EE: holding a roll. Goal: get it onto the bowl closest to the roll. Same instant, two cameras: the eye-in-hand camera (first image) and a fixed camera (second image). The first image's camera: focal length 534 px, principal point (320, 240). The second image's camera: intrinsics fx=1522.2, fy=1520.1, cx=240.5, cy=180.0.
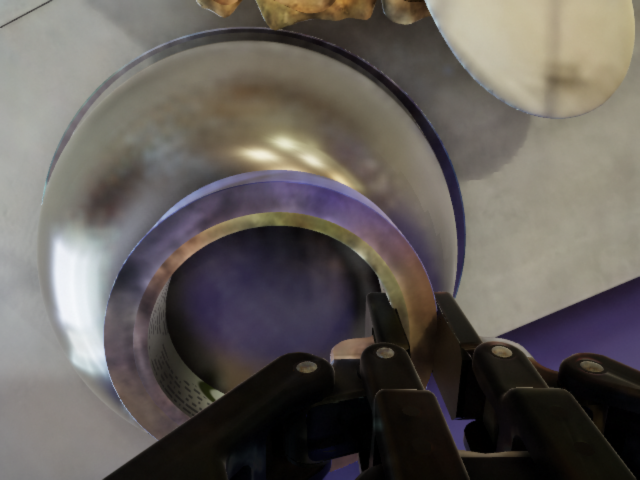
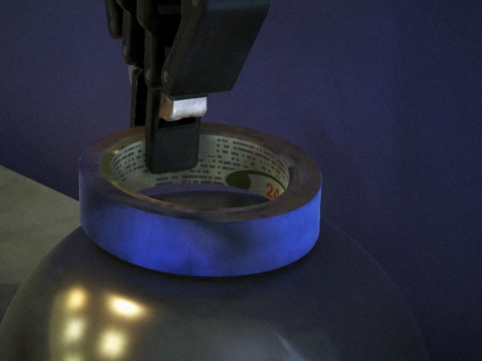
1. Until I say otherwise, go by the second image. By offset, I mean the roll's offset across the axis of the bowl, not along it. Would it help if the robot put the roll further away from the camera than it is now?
No

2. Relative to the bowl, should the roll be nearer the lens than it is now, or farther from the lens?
Nearer

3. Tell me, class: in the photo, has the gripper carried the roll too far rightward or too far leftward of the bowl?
It has carried it too far leftward.

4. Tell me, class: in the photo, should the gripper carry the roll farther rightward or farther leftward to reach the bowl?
It should carry it farther rightward.

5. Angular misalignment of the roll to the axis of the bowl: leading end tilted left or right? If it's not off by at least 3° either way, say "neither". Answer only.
neither

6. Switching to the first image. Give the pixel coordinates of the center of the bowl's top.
(236, 320)

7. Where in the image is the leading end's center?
(275, 312)

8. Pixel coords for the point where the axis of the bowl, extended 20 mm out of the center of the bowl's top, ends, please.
(228, 349)

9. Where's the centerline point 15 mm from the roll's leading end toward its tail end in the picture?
(272, 333)

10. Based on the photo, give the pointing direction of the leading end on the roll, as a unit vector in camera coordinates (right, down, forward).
[-0.02, -0.28, 0.96]

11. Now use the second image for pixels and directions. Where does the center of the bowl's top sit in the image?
(220, 236)

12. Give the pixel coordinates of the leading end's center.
(200, 220)

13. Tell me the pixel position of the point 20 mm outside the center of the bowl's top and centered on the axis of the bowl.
(223, 190)

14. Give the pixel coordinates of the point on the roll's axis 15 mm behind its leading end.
(202, 186)

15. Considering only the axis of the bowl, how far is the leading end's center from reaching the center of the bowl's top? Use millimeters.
1 mm

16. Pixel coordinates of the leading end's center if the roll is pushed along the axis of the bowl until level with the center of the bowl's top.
(200, 223)

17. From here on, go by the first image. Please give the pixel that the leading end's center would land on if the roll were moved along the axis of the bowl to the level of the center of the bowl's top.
(275, 311)
